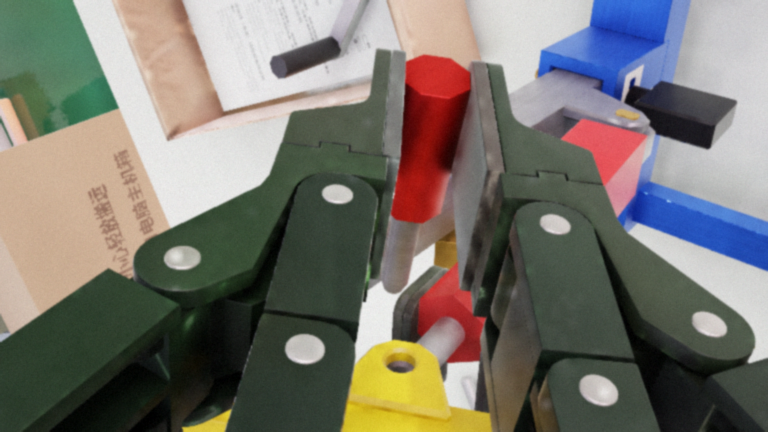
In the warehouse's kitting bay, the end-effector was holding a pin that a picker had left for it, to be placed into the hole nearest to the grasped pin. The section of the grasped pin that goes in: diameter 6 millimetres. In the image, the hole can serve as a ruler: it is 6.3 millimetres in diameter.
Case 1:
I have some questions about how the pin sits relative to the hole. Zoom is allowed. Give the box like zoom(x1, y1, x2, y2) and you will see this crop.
zoom(210, 90, 550, 430)
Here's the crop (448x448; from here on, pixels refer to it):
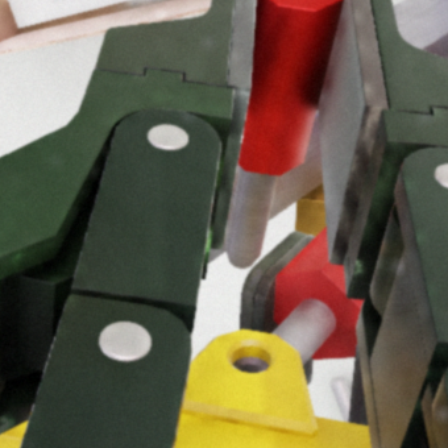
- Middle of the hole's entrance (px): x=251, y=356
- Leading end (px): x=241, y=258
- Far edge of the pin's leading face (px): x=242, y=246
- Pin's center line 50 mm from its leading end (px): x=290, y=17
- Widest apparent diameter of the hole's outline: 41 px
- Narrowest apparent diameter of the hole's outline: 27 px
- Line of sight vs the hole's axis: 49°
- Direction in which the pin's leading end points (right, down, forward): [-0.12, 0.70, 0.70]
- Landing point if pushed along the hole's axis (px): x=239, y=299
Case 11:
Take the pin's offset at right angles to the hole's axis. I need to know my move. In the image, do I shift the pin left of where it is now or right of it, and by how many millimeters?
Right of it, 2.6 mm
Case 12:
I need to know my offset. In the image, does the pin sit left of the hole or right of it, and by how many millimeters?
Left of it, 2.6 mm
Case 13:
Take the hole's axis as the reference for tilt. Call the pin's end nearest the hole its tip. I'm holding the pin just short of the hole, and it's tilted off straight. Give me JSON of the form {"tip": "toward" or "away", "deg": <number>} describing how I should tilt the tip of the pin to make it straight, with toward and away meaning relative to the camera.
{"tip": "toward", "deg": 14}
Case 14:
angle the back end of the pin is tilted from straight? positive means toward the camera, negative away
+14°
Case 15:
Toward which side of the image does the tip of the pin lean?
Left
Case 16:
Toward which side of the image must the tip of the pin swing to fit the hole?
Right
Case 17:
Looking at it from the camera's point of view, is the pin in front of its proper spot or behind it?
behind
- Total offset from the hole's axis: 14.9 mm
